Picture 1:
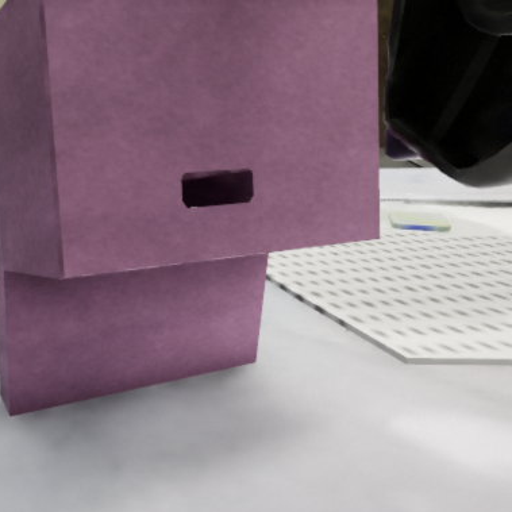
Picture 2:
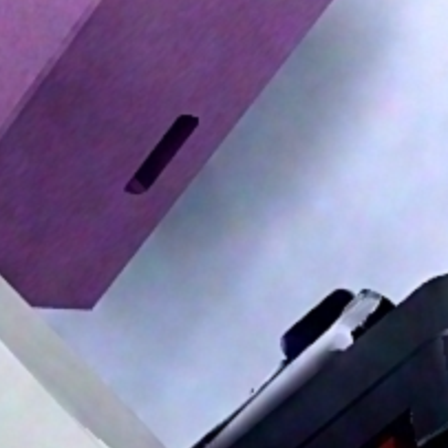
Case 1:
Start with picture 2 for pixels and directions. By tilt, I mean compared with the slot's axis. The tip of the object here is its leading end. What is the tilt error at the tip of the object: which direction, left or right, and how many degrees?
Right, 9°
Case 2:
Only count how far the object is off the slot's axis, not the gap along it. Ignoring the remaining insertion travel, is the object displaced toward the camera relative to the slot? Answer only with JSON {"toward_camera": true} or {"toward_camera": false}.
{"toward_camera": true}
